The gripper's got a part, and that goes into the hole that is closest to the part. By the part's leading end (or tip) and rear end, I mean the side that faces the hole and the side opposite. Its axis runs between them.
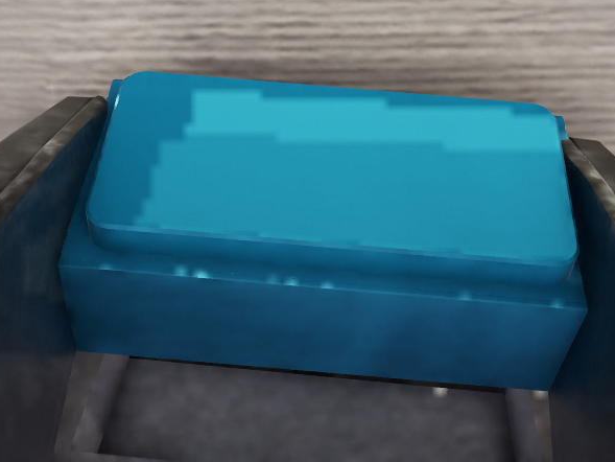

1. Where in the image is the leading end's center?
[323, 270]
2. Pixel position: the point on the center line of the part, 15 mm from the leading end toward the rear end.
[330, 204]
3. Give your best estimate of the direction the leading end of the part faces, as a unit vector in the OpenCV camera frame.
[-0.05, 0.73, 0.68]
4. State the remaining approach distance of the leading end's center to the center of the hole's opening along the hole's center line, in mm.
21 mm
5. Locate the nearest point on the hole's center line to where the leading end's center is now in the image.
[323, 269]
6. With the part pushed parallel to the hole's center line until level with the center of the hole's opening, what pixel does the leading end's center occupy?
[314, 384]
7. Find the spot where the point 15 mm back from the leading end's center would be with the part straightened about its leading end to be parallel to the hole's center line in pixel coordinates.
[330, 181]
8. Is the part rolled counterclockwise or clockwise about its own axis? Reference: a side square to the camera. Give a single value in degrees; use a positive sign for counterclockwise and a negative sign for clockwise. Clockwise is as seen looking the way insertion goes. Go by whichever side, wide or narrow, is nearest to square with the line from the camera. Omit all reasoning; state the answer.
3
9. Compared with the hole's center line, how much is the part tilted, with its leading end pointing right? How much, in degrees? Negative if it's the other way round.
-1
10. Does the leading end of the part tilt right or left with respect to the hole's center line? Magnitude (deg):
1 deg left
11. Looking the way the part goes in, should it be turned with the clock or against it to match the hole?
With it
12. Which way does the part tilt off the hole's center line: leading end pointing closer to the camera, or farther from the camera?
farther
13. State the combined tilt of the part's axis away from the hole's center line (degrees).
17
